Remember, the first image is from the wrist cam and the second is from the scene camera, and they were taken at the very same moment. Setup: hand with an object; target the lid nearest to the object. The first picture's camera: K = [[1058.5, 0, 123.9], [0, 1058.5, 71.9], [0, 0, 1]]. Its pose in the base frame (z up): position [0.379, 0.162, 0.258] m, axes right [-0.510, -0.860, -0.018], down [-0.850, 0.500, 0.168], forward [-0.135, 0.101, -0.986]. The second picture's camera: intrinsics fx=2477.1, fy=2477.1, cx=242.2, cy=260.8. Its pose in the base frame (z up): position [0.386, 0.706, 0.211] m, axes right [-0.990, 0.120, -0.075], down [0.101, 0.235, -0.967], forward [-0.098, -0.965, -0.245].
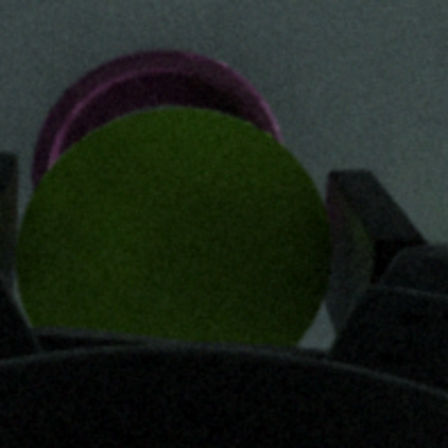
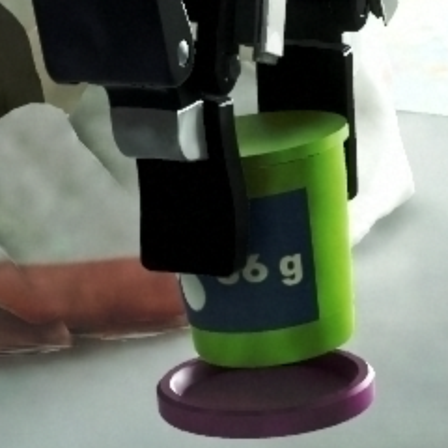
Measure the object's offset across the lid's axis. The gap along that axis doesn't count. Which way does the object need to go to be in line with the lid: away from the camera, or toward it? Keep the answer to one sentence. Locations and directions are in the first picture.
It needs to go toward the camera.
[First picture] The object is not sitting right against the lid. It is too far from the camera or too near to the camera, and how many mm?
Too far from the camera, by 2.8 mm.
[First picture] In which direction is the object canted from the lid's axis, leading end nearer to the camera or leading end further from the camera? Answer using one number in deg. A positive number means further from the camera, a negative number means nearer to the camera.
4
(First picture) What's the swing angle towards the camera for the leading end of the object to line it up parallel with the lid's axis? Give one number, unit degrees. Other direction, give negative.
4
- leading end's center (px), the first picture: (162, 196)
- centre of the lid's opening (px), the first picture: (158, 172)
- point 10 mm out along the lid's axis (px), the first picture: (159, 185)
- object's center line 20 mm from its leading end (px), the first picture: (162, 221)
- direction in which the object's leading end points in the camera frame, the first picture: [0.04, -0.10, 0.99]
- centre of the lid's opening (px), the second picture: (265, 375)
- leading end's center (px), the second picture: (275, 342)
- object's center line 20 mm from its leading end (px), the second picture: (262, 254)
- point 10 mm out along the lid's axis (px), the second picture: (261, 332)
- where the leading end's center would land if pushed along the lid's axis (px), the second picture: (277, 375)
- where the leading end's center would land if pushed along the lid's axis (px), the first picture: (162, 185)
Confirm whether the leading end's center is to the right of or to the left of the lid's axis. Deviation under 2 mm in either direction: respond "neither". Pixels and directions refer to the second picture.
right
